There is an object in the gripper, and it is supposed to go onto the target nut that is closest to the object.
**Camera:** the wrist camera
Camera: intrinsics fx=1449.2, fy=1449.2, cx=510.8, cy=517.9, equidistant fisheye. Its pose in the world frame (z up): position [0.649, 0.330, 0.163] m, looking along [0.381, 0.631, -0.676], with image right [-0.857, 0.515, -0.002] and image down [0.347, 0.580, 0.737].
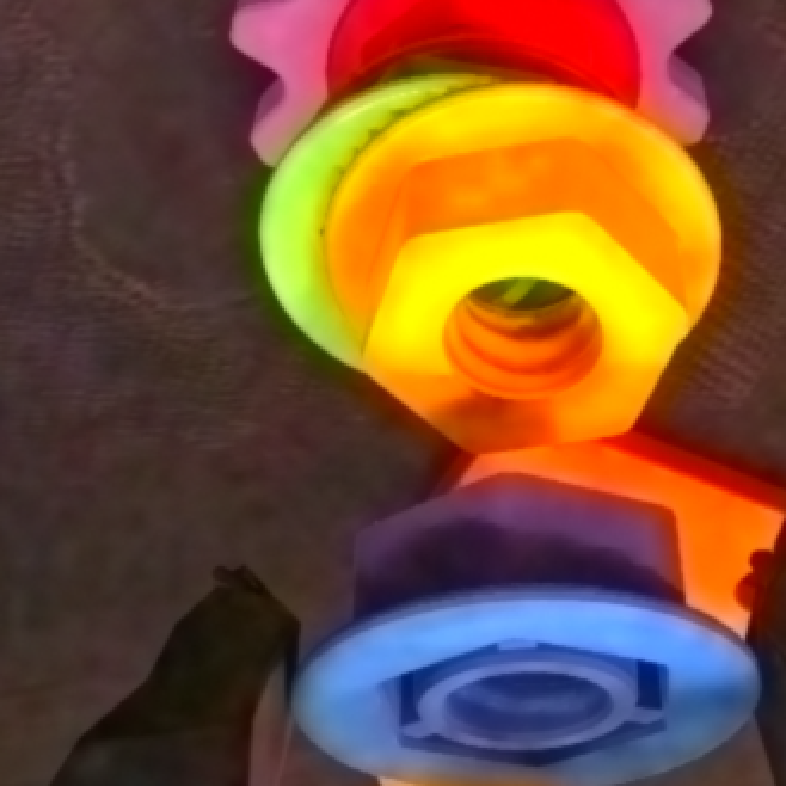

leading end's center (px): [521, 565]
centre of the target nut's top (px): [522, 341]
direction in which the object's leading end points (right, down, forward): [-0.03, -0.85, 0.52]
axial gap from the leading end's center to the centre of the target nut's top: 15.3 mm
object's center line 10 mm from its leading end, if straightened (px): [521, 668]
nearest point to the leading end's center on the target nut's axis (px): [523, 478]
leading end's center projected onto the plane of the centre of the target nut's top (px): [520, 427]

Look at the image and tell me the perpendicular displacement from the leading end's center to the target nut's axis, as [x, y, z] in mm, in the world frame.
[-5.0, -8.2, 0.0]

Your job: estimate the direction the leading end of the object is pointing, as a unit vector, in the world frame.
[-0.07, -0.18, -0.98]

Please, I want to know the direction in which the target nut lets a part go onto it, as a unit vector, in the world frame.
[0.00, 0.00, -1.00]

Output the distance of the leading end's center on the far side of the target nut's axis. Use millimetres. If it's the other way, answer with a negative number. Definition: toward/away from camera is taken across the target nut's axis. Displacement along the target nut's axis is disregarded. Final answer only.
+9.6

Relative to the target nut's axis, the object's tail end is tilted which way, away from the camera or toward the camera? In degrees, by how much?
11° away

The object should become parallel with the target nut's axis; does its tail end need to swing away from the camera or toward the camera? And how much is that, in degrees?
11° toward

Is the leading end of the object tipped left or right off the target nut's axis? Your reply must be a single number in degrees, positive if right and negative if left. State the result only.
-2

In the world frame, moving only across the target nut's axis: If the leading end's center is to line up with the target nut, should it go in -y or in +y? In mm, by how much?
8.2 mm -y
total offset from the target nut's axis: 9.6 mm
